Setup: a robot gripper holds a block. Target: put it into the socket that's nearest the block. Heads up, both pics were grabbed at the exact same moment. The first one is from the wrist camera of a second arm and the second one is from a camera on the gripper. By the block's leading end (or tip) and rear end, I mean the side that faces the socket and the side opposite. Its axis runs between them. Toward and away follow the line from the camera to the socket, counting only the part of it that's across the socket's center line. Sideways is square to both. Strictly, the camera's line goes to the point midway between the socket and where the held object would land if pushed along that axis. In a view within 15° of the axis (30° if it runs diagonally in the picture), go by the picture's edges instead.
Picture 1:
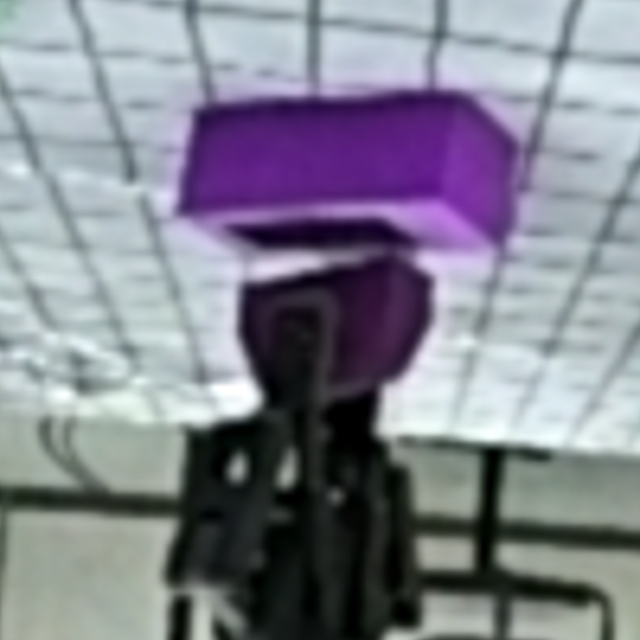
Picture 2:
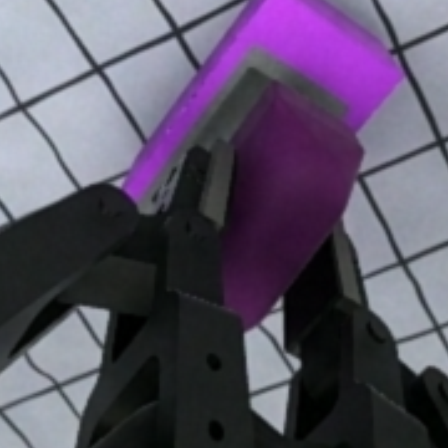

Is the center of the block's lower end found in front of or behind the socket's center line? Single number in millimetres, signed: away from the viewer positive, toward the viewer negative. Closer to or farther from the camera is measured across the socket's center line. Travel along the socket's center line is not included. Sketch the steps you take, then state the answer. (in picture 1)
Picture 1: leading end at (336, 279), socket at (319, 233)
Picture 2: leading end at (258, 179), socket at (236, 160)
Let g be the gap along the axis, d the offset away from picture 1's camera, and s the offset to the right in picture 1
s ≈ 8.1 mm
In picture 1 it looks 14.3 mm out along the axis: 0.96 g + 0.27 d = 14.3
In picture 2 it looks 5.2 mm out along the axis: 0.52 g + 0.73 d - 0.44 s = 5.2
Solving: g = 14.4 mm, d = 1.7 mm
So: 1.7

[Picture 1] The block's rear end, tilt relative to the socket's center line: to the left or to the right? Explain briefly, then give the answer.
Leading end at (336, 279)
30 mm back along its center line: (334, 367)
If it were straight, that would be at (324, 368)
The difference has a component of 9.6 px to the right
At about 2.9 px/mm, that's 9.6 / 2.9 = 3.3 mm
Its rear end leans asin(3.3 / 30) = 6° that way, so its leading end points to the left
So: Right

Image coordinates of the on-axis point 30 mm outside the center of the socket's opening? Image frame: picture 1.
(306, 322)

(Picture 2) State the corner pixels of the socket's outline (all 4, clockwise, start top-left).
(251, 63), (330, 117), (223, 245), (148, 200)

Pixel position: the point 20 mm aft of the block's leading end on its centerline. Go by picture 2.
(262, 213)

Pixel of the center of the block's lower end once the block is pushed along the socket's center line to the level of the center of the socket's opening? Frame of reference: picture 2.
(259, 156)

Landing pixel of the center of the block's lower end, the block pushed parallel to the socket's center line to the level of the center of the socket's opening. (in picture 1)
(342, 237)

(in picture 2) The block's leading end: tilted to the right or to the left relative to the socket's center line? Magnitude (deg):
4 deg left

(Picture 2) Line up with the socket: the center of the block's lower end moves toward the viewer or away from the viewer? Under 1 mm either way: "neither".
Away

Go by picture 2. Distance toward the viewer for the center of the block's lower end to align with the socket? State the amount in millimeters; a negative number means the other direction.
-2.4
